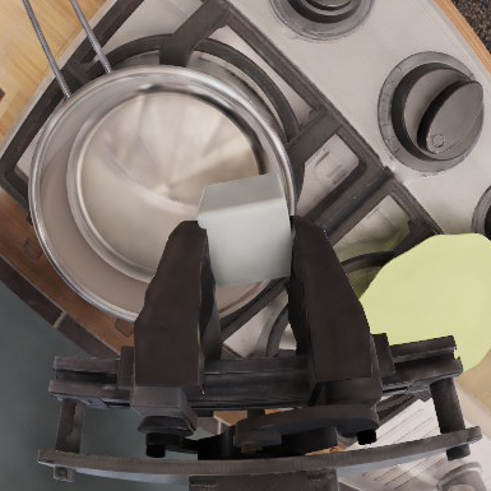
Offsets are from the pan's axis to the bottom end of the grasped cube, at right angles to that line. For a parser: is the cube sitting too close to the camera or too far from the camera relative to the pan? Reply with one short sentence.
It is too close to the camera.

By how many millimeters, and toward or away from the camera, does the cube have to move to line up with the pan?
10.7 mm away from the camera.

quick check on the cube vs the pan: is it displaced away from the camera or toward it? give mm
toward the camera, 10.7 mm

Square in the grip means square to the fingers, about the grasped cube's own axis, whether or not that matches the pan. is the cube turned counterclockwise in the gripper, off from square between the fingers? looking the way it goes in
yes

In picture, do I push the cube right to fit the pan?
No

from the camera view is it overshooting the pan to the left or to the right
to the right

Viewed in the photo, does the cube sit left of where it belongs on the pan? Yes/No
No
